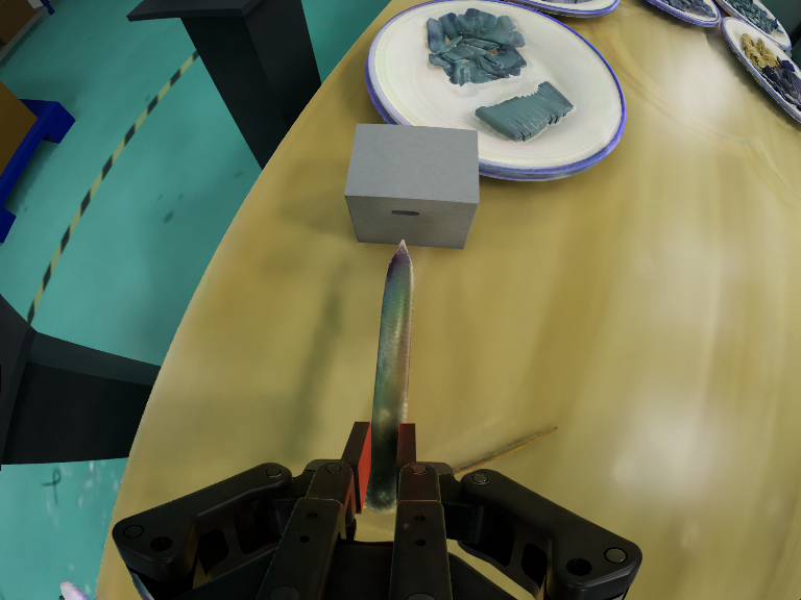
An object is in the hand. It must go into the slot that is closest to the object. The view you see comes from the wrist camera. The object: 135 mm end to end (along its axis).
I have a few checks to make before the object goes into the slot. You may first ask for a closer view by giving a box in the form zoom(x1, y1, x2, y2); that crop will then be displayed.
zoom(310, 170, 490, 350)
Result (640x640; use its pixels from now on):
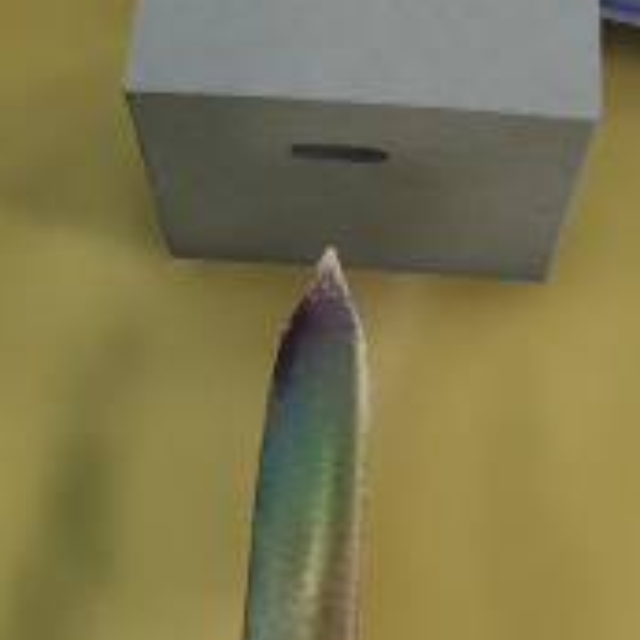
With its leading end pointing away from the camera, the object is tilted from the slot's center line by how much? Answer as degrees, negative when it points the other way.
9
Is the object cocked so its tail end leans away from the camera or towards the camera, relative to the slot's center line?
Towards
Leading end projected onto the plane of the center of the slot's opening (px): (337,169)
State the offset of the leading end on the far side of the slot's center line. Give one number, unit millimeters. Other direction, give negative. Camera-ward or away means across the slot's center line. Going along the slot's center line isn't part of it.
5
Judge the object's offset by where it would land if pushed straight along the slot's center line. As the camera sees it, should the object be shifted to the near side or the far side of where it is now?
the near side
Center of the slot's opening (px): (338,153)
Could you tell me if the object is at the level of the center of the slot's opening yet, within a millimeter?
No
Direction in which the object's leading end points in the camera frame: [0.07, -0.91, 0.41]
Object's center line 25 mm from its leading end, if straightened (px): (317,406)
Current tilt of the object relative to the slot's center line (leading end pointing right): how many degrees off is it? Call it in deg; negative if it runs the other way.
0
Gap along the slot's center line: 13 mm
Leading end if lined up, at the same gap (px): (331,231)
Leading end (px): (330,247)
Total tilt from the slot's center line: 9°
